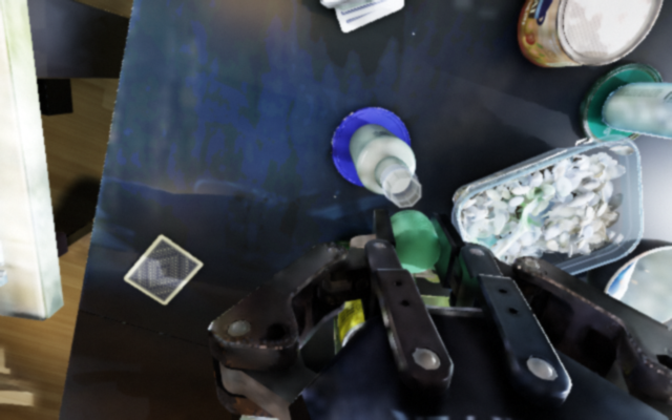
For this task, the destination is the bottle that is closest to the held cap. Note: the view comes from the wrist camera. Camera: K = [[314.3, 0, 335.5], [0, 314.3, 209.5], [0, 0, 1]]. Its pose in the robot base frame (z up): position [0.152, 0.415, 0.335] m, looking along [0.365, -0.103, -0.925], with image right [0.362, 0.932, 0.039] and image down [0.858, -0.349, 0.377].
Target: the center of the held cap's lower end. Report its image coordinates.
[407, 231]
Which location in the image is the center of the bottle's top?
[405, 192]
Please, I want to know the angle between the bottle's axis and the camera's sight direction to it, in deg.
24
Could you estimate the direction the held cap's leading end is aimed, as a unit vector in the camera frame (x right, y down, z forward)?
[0.06, -0.41, 0.91]
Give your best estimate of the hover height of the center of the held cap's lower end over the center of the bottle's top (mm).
36.1
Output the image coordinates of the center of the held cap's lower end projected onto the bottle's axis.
[422, 215]
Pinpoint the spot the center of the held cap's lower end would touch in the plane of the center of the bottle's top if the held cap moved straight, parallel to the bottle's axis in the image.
[393, 206]
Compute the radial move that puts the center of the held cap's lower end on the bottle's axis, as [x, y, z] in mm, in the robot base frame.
[-5.8, 9.9, 0.0]
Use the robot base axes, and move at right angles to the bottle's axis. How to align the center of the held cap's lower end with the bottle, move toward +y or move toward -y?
+y
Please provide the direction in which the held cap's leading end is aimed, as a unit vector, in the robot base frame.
[0.00, 0.11, -0.99]
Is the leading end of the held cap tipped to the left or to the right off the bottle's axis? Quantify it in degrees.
6° right
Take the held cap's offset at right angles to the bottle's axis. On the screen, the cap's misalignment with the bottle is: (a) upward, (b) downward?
(b) downward
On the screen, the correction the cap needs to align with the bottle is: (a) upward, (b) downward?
(a) upward
